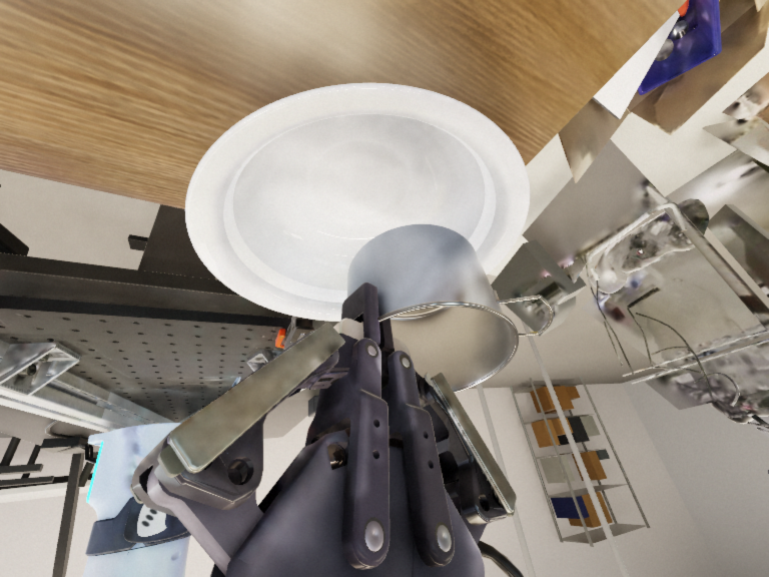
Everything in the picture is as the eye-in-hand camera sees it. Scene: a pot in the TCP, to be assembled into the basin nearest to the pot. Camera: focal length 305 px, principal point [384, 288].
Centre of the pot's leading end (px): [412, 277]
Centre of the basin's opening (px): [365, 255]
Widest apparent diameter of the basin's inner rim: 313 px
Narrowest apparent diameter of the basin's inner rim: 210 px
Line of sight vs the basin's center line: 52°
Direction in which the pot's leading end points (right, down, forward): [-0.08, -0.72, 0.69]
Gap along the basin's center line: 14.4 mm
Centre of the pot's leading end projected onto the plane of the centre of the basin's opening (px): [409, 261]
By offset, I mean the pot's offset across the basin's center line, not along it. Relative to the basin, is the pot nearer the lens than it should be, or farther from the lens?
Farther
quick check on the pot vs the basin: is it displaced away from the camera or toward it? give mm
away from the camera, 14.9 mm
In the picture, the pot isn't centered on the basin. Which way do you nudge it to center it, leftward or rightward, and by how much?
Leftward, 30.0 mm
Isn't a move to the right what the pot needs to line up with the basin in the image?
No
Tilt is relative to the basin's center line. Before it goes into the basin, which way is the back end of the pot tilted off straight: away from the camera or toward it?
The back end is tilted 13° toward the camera.
